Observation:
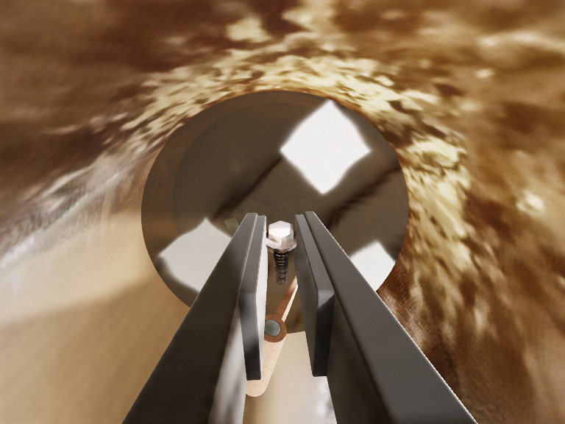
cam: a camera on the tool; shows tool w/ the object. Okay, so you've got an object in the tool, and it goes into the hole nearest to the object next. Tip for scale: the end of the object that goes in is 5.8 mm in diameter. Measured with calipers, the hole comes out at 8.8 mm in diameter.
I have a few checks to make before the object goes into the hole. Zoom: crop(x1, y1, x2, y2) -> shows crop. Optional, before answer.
crop(160, 170, 340, 350)
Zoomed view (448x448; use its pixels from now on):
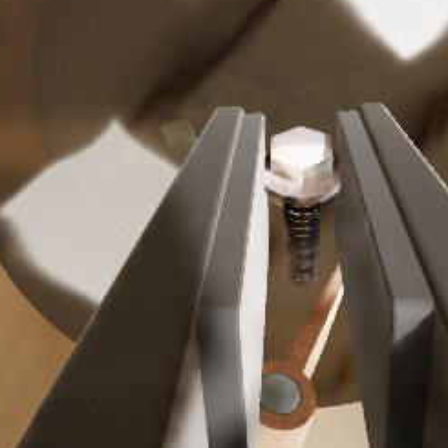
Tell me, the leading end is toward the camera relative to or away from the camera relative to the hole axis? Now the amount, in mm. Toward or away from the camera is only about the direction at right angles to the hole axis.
toward, 3.2 mm
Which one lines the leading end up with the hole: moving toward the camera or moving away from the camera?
away
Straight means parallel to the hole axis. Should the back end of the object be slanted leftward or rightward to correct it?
It should be slanted rightward.
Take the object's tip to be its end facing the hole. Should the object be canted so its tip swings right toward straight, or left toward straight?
Left
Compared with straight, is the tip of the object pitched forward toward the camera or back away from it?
The tip is pitched back away from the camera.
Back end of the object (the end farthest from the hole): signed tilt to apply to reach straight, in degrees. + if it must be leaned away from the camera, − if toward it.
16°
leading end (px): (302,275)
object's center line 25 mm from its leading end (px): (301,160)
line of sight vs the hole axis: 41 degrees
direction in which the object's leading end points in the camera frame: [0.00, 0.84, 0.54]
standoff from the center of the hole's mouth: 30.5 mm
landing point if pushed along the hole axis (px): (261,401)
